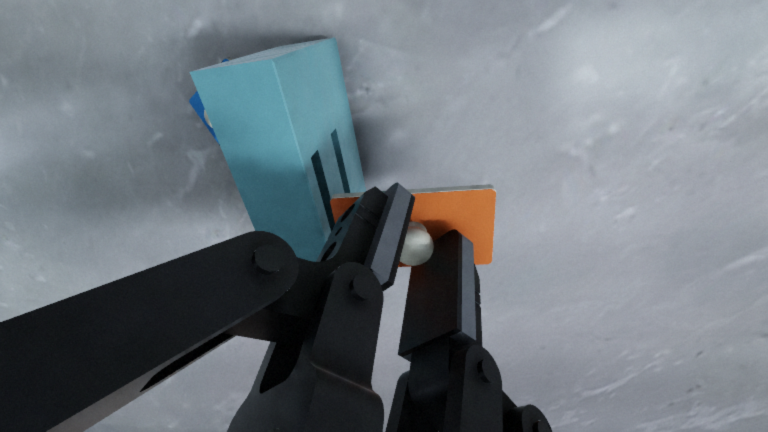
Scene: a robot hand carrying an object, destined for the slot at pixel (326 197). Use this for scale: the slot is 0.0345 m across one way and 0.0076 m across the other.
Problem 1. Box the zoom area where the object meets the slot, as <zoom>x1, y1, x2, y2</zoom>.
<zoom>260, 80, 530, 350</zoom>
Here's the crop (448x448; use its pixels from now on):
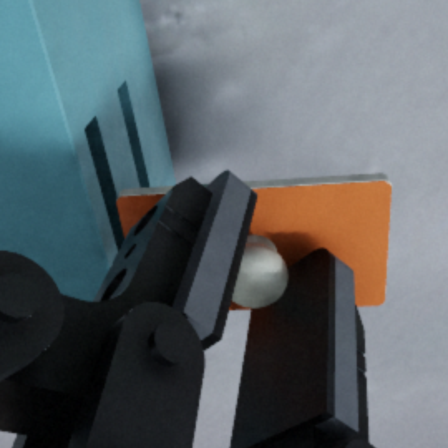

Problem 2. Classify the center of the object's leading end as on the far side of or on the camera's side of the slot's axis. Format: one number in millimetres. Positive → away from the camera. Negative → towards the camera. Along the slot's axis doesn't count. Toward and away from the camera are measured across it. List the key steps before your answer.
Leading end at (130, 254), slot at (109, 194)
Gap along the axis ≈ 5.2 mm
Pushed straight in, it lands at (107, 255)
Its miss has a component of 5.8 px towards the camera
Scale that way ≈ 1.72 px/mm
Offset = 5.8 / 1.72 = 3.4 mm
Answer: -3.4

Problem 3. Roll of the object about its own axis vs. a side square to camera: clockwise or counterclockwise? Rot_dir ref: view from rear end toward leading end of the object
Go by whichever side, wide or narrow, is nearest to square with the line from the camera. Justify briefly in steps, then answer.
Across its leading end, its midline runs from (115, 192) to (142, 308)
Square to the camera, that would run from (127, 184) to (132, 325)
So it's rolled about 34° counterclockwise
Answer: Counterclockwise

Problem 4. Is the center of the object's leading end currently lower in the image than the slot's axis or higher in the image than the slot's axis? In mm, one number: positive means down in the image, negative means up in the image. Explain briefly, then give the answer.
Leading end at (130, 254), slot at (109, 194)
Gap along the axis ≈ 5.2 mm
Pushed straight in, it lands at (107, 255)
Its miss has a component of 60.2 px down in the image
Scale that way ≈ 4.57 px/mm
Offset = 60.2 / 4.57 = 13.2 mm
Answer: 13.2

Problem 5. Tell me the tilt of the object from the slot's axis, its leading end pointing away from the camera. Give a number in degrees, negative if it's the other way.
-4

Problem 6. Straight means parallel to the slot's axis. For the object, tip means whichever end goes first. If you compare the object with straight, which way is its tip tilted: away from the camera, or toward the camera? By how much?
Toward the camera, 4 degrees

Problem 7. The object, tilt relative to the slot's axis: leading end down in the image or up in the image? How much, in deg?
0°
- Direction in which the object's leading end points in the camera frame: [-0.99, 0.05, 0.14]
